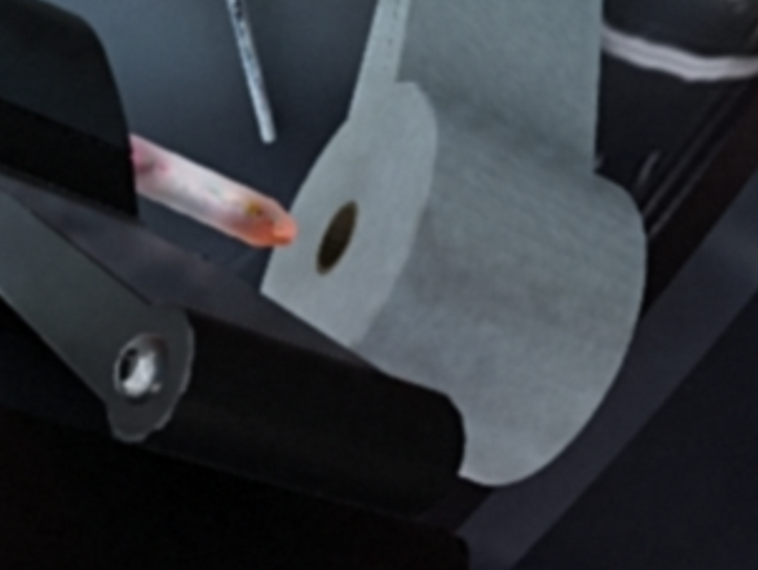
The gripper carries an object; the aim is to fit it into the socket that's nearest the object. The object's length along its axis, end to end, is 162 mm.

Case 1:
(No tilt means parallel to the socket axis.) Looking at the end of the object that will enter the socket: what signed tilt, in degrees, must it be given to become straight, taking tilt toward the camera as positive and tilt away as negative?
9.9°

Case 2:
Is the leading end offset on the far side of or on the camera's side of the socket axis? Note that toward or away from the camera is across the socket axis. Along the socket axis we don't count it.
Far side

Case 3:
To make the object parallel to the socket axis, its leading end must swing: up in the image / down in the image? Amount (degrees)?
Down, 0.2 deg

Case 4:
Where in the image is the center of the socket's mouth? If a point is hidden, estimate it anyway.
(336, 237)

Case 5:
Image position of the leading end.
(289, 233)

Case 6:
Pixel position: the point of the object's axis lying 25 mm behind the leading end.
(154, 173)

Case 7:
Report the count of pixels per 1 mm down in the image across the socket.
6.6

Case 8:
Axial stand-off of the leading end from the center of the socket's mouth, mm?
6.2 mm

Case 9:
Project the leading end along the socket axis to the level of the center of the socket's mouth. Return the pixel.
(323, 249)
